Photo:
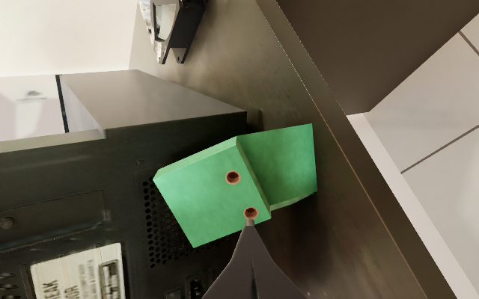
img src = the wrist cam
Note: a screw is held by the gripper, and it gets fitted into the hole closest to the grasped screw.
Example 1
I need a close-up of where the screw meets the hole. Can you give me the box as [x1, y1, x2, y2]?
[190, 150, 290, 250]
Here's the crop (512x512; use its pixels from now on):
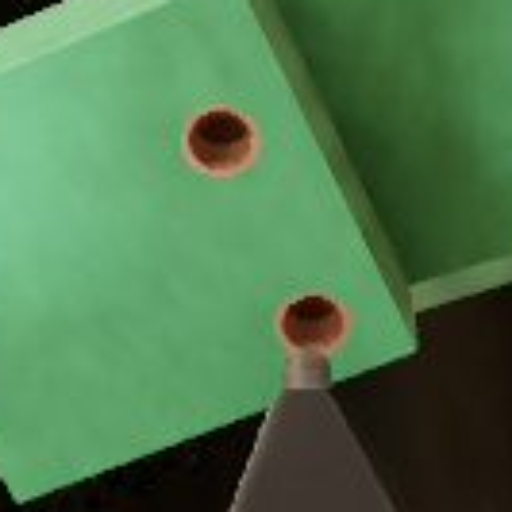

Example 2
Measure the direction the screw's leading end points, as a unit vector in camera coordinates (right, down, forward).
[0.00, -0.48, 0.87]

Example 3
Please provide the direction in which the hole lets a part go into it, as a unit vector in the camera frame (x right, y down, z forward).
[0.01, -0.34, 0.94]

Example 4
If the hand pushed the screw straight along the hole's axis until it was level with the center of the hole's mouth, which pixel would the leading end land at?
(303, 275)

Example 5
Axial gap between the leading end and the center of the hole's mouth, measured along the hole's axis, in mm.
17 mm

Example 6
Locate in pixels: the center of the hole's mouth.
(312, 324)

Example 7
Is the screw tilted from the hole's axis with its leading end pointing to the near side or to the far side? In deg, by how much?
Can't tell exactly from this view: probably between 30.0° to the near side and 7.0° to the far side. I'd look again from closer, or from another side.

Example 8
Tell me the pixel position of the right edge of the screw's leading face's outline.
(331, 364)

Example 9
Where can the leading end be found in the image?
(306, 365)

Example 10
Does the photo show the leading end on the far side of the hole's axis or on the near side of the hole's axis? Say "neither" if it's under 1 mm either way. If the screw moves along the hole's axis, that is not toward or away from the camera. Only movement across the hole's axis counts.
Near side

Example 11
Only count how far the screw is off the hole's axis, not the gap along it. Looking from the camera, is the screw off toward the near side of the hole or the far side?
Near side

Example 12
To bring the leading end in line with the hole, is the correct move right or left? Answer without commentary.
Right

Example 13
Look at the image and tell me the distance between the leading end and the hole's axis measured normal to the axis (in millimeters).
6
